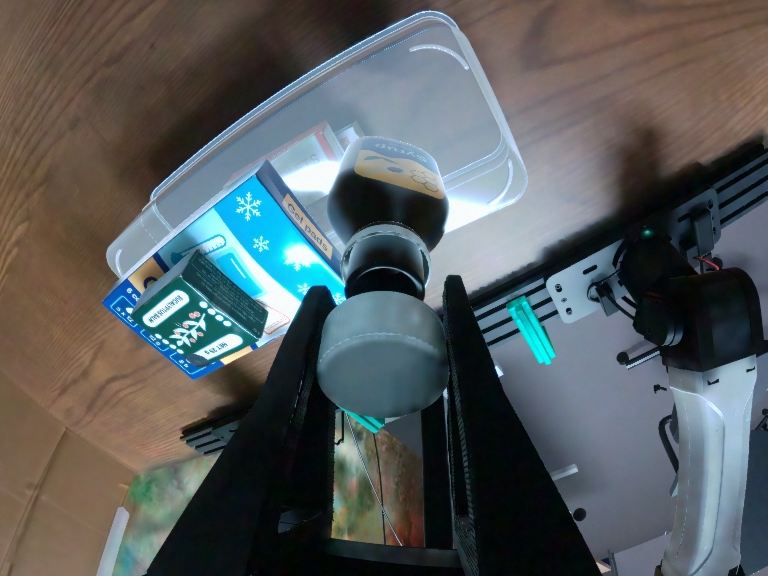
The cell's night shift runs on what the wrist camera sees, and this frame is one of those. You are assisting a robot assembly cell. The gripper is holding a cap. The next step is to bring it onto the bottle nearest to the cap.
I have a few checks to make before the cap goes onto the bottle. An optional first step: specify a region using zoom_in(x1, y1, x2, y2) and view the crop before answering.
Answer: zoom_in(240, 170, 520, 450)
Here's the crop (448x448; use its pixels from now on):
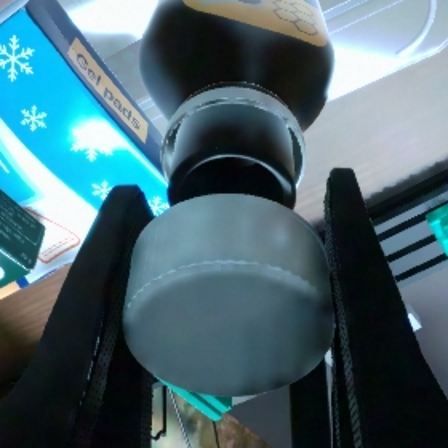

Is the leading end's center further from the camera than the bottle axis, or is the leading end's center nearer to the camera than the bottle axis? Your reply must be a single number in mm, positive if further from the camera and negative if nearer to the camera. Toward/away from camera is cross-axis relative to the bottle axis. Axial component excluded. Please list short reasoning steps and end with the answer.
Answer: Leading end at [229, 271], bottle at [231, 199]
Gap along the axis ≈ 24.4 mm
Pushed straight on, it lands at [233, 177]
Its miss has a component of 22.0 px nearer to the camera
Scale that way ≈ 4.24 px/mm
Offset = 22.0 / 4.24 = 5.2 mm
Answer: -5.2

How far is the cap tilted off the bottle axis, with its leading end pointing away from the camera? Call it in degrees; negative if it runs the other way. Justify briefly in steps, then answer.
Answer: Leading end at [229, 271]
10 mm back along its center line: [228, 319]
If it were straight, that would be at [227, 320]
The difference has a component of 0.8 px nearer to the camera
At about 4.51 px/mm, that's 0.8 / 4.51 = 0.2 mm
Its back end leans asin(0.2 / 10) = 1° that way, so its leading end points further from the camera
Answer: 1

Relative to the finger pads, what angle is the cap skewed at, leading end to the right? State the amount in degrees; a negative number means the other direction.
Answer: -1
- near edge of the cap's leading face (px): [233, 192]
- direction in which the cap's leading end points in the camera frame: [0.01, -0.59, 0.80]
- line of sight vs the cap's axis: 44 degrees
